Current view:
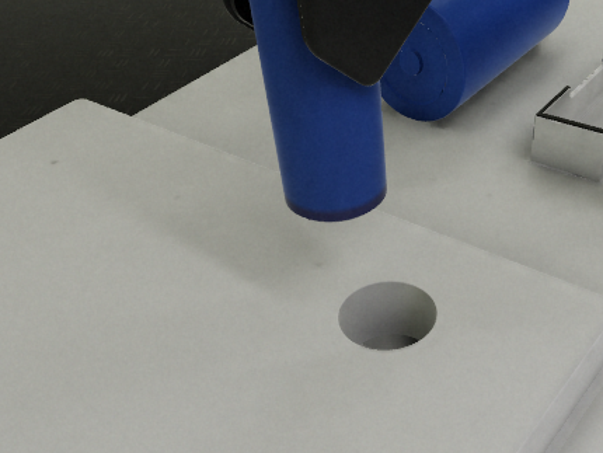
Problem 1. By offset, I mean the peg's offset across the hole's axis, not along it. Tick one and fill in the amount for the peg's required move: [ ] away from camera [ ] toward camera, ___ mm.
Toward camera, 5 mm
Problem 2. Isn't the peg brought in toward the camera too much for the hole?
No
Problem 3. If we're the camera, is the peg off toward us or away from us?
away from us
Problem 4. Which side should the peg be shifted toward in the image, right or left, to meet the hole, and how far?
Right, 6 mm
